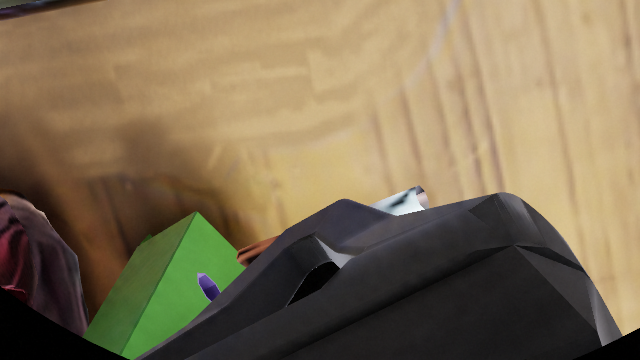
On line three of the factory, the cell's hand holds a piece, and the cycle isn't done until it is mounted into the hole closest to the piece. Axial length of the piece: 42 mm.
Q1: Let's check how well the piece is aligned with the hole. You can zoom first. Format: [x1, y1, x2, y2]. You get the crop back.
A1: [120, 200, 280, 360]
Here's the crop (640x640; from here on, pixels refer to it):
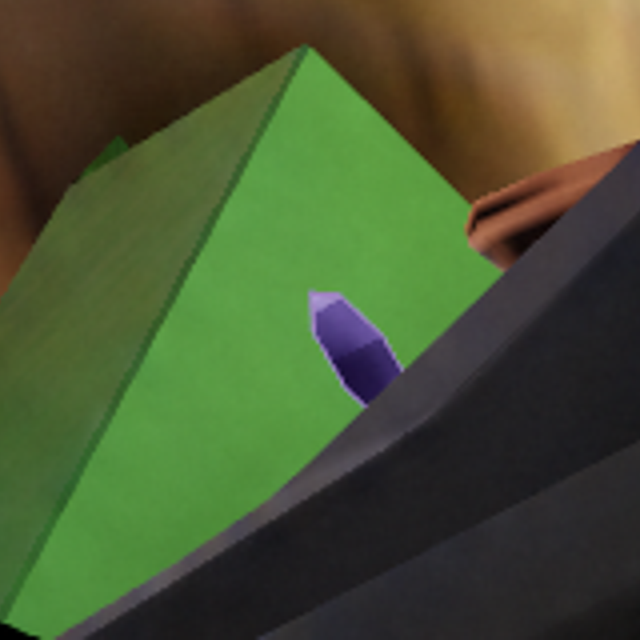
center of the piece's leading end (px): (489, 272)
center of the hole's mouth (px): (364, 361)
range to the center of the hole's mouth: 15.1 cm
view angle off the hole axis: 49 degrees
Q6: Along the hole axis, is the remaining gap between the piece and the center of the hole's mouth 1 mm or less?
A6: no
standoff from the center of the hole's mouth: 16.8 mm
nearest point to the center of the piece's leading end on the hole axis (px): (580, 250)
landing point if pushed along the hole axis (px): (268, 388)
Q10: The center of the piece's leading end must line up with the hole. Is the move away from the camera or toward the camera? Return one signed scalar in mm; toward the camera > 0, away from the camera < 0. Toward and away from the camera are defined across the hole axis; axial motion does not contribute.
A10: -7.8
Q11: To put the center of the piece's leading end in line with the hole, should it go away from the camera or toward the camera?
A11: away
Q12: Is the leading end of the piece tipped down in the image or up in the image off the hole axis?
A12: up
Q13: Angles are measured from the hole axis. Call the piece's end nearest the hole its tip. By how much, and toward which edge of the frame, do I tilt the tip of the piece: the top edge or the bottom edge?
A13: 5° toward the bottom edge
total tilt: 5 degrees
